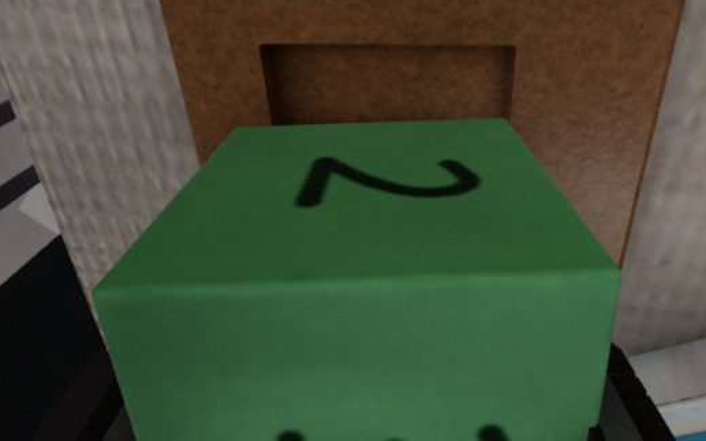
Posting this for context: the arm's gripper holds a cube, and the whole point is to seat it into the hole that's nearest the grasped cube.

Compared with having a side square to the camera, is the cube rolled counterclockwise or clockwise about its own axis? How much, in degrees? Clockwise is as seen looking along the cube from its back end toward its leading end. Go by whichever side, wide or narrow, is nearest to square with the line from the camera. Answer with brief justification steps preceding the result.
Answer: Across its leading end, its midline runs from (253, 243) to (500, 233)
Square to the camera, that would run from (252, 236) to (500, 241)
So it's rolled about 4° counterclockwise
Answer: 4° counterclockwise

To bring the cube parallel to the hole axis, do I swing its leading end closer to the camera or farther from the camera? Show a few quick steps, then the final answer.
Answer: Leading end at (377, 238)
50 mm back along its center line: (373, 383)
If it were straight, that would be at (339, 405)
The difference has a component of 25.3 px closer to the camera
At about 3.64 px/mm, that's 25.3 / 3.64 = 7.0 mm
Its back end leans asin(7.0 / 50) = 8° that way, so its leading end points farther from the camera
Answer: Closer

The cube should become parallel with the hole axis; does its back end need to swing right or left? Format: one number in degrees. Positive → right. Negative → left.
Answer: -6

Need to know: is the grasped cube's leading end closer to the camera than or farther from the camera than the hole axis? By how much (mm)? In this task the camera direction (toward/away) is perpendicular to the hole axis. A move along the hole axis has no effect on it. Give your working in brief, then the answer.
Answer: Leading end at (377, 238), hole at (389, 158)
Gap along the axis ≈ 26.0 mm
Pushed straight in, it lands at (388, 188)
Its miss has a component of 29.2 px farther from the camera
Scale that way ≈ 2.82 px/mm
Offset = 29.2 / 2.82 = 10.4 mm
Answer: 10.4 mm farther

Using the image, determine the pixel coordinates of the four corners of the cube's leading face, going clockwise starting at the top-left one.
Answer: (234, 125), (507, 116), (495, 331), (268, 341)

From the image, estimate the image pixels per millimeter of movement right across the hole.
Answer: 3.3
